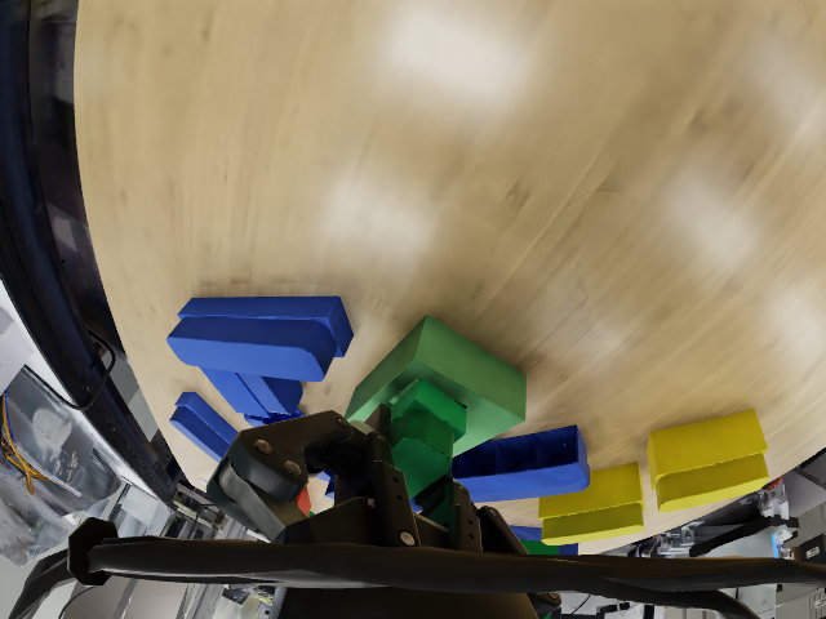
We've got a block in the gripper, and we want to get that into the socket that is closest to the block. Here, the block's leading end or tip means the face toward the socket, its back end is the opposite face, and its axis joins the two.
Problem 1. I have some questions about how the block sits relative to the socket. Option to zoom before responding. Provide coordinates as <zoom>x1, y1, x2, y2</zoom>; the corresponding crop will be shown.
<zoom>310, 330, 540, 560</zoom>
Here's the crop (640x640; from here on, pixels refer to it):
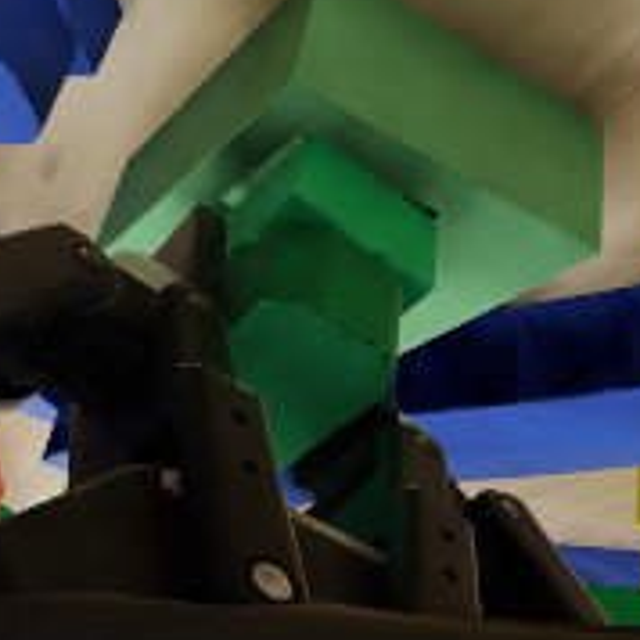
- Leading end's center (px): [274, 272]
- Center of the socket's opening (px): [282, 239]
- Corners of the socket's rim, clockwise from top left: [148, 257], [296, 135], [441, 214], [270, 317]
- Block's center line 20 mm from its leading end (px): [256, 341]
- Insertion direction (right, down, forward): [0.21, -0.65, 0.73]
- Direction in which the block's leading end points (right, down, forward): [0.15, -0.38, 0.92]
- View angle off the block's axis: 42°
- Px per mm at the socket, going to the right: 4.8
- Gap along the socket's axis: 11.7 mm
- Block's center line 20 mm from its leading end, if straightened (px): [251, 360]
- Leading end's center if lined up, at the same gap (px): [269, 286]
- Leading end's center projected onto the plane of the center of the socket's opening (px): [286, 224]
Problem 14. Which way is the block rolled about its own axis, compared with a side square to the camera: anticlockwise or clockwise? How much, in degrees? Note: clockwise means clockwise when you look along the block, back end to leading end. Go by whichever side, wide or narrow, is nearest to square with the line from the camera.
27° clockwise
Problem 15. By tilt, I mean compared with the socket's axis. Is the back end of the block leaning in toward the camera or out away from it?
toward
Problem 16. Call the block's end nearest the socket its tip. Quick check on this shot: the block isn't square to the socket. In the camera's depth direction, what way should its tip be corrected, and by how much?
Toward the camera, 19°
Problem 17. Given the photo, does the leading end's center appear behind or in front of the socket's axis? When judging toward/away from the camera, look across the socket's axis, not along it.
In front
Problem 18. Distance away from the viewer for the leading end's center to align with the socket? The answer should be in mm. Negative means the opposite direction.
6.5
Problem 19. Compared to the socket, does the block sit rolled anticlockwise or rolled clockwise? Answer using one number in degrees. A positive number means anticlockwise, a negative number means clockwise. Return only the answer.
-2
